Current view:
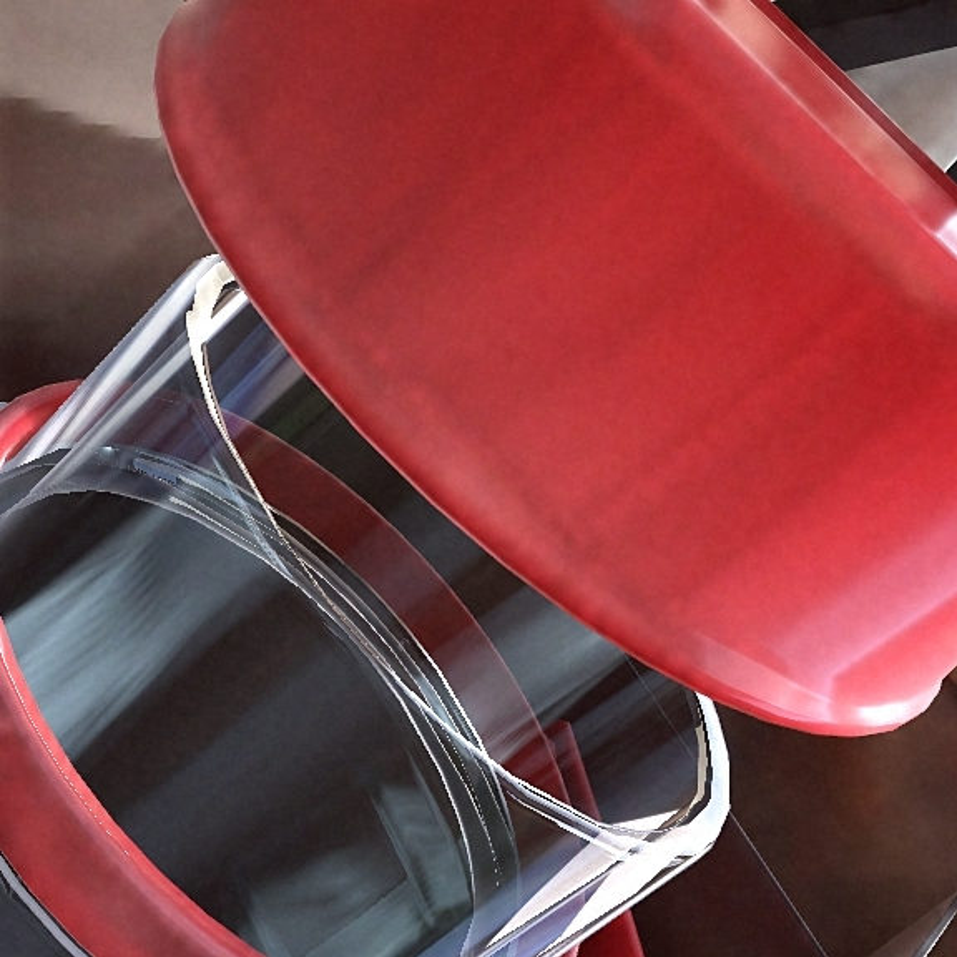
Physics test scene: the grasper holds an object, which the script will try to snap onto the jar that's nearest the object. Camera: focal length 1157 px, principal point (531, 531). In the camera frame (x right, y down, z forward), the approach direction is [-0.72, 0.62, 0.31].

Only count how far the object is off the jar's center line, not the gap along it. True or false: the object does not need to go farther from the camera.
False
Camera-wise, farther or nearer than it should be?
Nearer
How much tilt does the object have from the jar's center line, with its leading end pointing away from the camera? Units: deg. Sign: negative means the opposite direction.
+9
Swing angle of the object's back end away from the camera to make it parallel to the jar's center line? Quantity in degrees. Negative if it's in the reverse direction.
+9
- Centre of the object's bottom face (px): (592, 338)
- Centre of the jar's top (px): (490, 526)
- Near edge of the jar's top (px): (368, 655)
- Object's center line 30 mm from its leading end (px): (778, 134)
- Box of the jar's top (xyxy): [182, 244, 732, 857]
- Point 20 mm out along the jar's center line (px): (602, 428)
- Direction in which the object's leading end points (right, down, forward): [-0.62, 0.63, 0.46]
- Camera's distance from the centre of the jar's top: 15.3 cm
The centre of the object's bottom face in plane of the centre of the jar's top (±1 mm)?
No
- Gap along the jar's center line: 28.2 mm
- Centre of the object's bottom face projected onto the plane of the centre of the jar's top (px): (424, 491)
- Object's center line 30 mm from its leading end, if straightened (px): (797, 152)
